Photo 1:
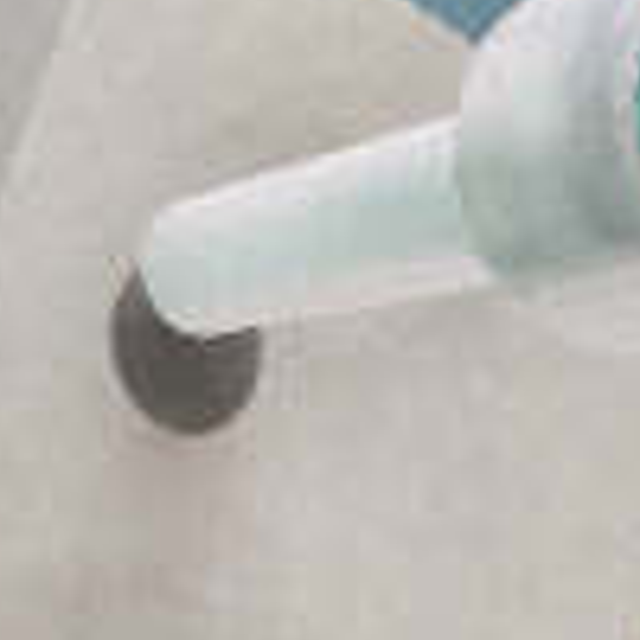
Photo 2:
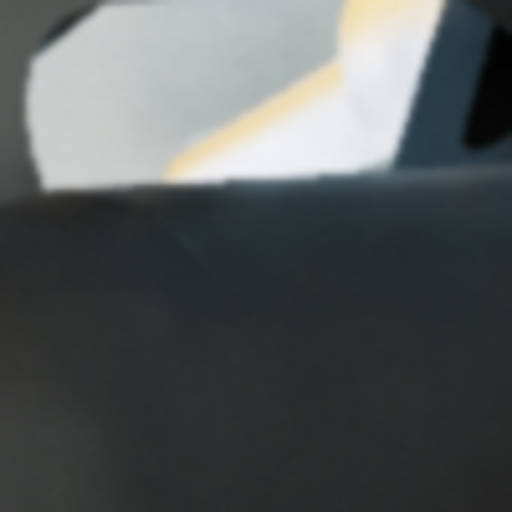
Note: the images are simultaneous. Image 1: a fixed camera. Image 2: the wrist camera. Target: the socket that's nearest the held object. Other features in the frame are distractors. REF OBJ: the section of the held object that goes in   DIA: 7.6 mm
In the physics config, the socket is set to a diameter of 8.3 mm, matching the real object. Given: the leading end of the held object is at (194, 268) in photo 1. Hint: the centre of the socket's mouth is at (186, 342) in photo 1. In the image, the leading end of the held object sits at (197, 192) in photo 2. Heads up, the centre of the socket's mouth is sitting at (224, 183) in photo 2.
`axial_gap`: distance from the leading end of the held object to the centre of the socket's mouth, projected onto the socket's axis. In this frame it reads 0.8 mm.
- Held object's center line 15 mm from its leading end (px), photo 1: (393, 219)
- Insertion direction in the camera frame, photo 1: [-0.57, 0.14, 0.81]
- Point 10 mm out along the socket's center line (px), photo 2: (298, 141)
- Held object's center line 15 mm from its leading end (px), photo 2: (311, 134)
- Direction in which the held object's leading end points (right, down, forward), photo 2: [-0.51, 0.43, 0.74]
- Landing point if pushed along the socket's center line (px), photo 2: (192, 196)
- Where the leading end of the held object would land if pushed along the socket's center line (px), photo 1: (183, 270)

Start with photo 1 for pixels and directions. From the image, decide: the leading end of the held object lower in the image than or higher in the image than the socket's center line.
Higher

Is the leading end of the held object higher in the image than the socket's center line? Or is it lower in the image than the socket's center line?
Higher

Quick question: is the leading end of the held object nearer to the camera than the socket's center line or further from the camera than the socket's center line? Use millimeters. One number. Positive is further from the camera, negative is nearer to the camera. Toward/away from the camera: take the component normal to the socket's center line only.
0.7

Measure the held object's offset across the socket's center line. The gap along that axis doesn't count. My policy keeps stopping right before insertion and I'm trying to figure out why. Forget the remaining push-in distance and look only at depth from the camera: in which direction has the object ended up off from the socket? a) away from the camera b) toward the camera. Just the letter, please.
a

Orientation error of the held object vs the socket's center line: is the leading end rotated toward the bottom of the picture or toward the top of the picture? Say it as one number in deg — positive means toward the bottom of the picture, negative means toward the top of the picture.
1

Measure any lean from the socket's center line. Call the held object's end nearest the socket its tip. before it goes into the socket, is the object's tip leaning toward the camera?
no

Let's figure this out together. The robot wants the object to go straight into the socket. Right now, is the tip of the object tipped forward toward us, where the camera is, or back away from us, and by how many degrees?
Back away from us, 2 degrees.
